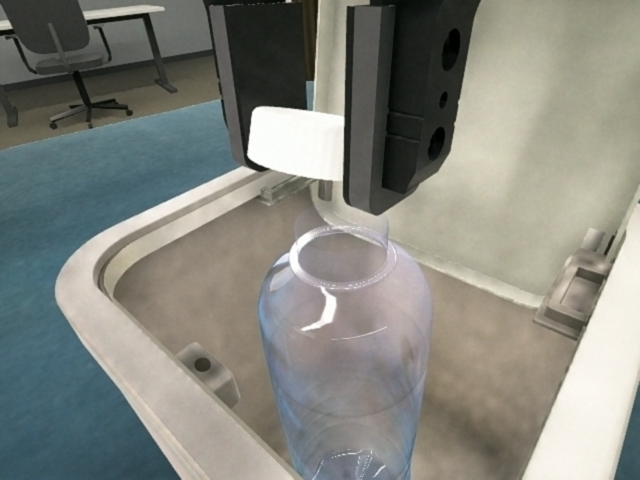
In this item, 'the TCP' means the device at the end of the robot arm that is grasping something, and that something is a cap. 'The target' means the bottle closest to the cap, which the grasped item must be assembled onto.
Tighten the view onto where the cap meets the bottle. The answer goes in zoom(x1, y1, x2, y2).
zoom(210, 130, 500, 420)
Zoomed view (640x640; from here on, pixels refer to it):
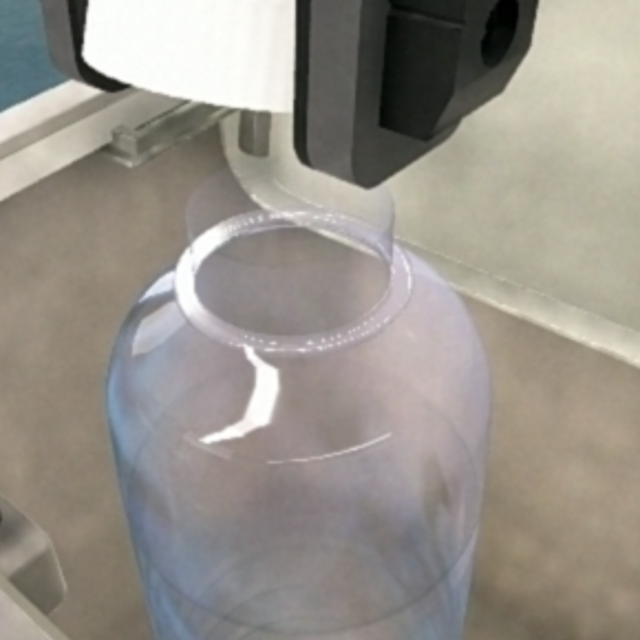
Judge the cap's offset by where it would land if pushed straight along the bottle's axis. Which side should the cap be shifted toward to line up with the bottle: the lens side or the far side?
the far side
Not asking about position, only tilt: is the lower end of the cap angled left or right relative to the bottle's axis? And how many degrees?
13° left
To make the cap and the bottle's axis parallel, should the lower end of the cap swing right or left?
Right
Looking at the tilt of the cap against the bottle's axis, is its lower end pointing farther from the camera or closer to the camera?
Closer
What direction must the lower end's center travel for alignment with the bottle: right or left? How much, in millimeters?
5.8 mm right
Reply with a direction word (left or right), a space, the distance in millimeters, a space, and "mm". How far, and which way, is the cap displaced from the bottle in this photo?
left 5.8 mm
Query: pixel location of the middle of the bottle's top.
[291, 269]
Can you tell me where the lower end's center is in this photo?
[230, 75]
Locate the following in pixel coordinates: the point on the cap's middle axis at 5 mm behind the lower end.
[236, 28]
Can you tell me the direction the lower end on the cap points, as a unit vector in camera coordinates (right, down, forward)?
[-0.15, 0.92, 0.36]
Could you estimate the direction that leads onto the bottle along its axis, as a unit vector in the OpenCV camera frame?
[0.07, 0.81, 0.58]
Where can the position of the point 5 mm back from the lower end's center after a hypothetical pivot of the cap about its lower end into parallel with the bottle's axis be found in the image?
[226, 31]
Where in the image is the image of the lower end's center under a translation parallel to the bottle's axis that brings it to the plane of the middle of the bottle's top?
[247, 279]
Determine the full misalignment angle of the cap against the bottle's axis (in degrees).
19
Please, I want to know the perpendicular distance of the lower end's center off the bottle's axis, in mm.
6.0
